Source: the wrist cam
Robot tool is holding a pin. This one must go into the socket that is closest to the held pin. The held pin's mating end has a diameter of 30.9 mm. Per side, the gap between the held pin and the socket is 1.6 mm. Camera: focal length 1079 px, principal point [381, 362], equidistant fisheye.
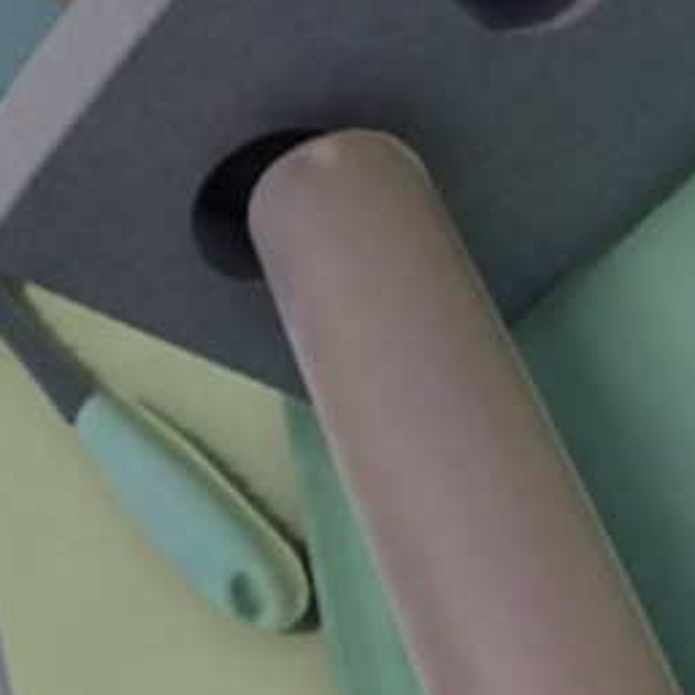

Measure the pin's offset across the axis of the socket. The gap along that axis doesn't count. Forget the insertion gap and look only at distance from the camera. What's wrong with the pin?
Too close to the camera.

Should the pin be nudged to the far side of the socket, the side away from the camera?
Yes

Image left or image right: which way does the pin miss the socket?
Image right

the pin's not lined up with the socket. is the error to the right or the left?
to the right

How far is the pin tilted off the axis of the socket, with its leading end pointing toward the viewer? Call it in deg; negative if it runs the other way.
11

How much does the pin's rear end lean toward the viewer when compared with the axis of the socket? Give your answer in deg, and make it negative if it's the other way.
-11

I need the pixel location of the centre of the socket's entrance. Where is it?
[288, 212]

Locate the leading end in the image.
[333, 190]

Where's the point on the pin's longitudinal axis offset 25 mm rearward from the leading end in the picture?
[383, 306]

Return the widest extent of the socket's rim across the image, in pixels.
195

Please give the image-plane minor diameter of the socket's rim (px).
152

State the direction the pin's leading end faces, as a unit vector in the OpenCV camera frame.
[-0.33, -0.80, 0.50]

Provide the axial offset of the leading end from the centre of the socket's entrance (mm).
4

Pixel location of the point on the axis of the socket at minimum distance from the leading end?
[294, 226]

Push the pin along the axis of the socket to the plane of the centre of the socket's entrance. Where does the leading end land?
[326, 176]

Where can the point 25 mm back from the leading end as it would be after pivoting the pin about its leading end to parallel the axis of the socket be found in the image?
[380, 285]
